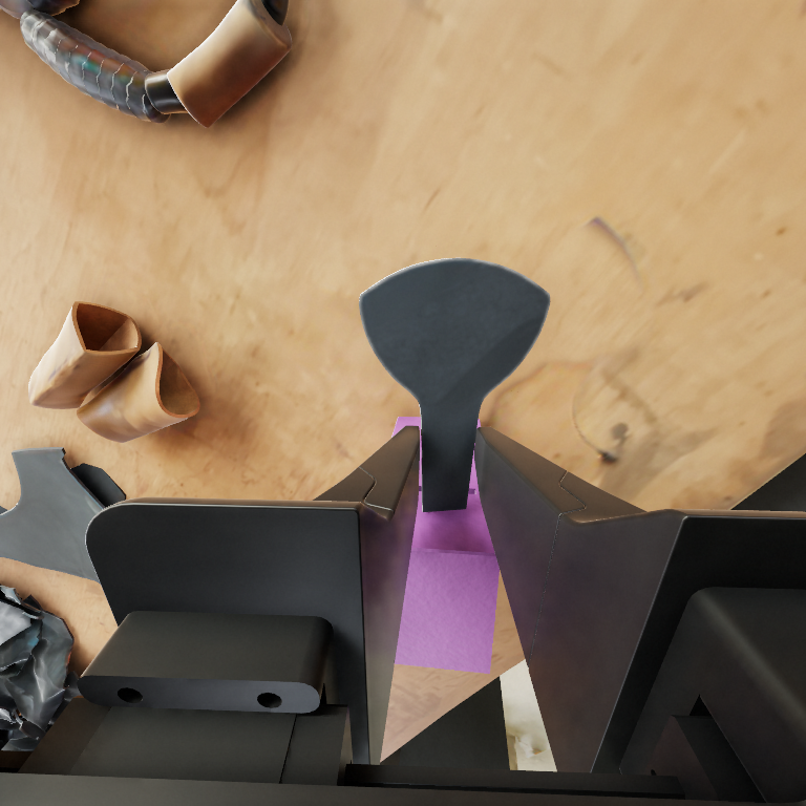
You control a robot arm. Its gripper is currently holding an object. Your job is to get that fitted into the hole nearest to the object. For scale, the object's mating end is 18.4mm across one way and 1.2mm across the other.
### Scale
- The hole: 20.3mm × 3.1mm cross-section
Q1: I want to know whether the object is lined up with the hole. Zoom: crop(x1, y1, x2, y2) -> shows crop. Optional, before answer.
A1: crop(290, 360, 570, 640)
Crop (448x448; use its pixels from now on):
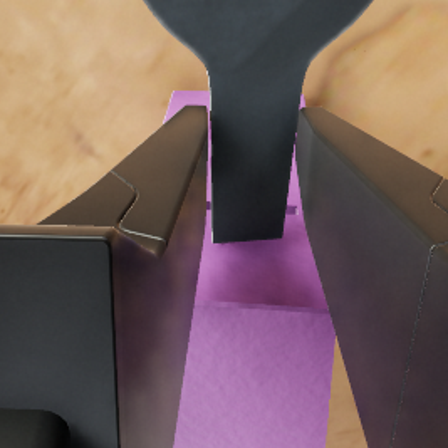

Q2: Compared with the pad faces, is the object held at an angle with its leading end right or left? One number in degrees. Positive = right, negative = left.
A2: 0

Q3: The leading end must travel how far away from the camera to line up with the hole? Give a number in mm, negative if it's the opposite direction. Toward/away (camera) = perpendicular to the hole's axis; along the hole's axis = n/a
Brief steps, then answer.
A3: Leading end at (246, 239), hole at (248, 207)
Gap along the axis ≈ 0.7 mm
Pushed straight in, it lands at (246, 242)
Its miss has a component of 34.8 px toward the camera
Scale that way ≈ 3.04 px/mm
Offset = 34.8 / 3.04 = 11.4 mm
Final answer: 11.4

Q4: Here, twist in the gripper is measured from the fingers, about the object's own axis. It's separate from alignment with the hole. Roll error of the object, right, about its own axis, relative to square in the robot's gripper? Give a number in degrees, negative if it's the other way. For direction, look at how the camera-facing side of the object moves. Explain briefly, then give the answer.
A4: Across its leading end, its midline runs from (211, 241) to (281, 237)
Square in the fingers, that would run from (211, 238) to (282, 240)
So it's rolled about 8° right
Final answer: 8

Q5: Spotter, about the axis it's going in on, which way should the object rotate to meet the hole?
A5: Clockwise

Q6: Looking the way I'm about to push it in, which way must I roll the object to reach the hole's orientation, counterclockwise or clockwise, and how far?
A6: Clockwise, 13°.

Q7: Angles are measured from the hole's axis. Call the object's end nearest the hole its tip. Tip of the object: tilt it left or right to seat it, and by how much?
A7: Right by 2°

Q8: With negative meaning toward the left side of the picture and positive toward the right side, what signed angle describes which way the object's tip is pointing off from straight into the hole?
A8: -2°
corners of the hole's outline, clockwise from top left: (201, 201), (296, 205), (297, 214), (199, 209)
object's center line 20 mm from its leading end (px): (252, 149)
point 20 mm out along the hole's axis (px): (250, 123)
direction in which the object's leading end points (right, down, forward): [-0.01, 0.93, 0.37]
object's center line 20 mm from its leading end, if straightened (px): (248, 149)
